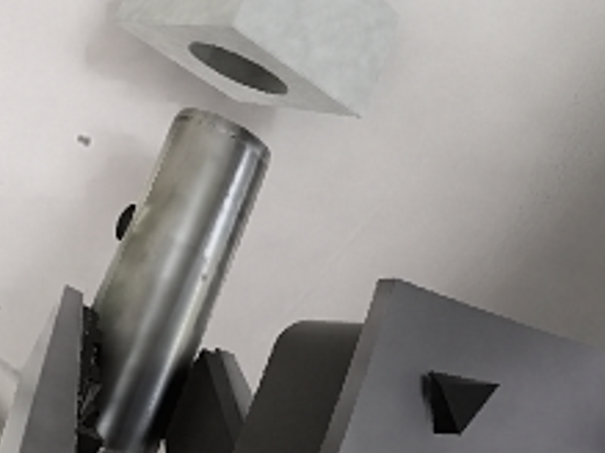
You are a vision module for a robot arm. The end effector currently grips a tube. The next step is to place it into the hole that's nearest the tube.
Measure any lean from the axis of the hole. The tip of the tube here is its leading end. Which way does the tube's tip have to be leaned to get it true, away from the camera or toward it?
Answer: Toward
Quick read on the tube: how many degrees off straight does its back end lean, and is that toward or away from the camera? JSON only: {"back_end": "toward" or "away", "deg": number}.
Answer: {"back_end": "toward", "deg": 10}
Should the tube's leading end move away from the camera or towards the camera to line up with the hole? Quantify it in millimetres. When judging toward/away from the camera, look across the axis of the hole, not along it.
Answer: Unclear from this view: probably between 8 mm towards and 3 mm away. A closer look or another angle would help.
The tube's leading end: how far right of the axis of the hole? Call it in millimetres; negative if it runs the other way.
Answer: +3
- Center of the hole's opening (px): (238, 69)
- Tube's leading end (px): (225, 136)
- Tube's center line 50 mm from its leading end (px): (127, 357)
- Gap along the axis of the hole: 14 mm
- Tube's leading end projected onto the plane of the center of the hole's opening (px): (251, 75)
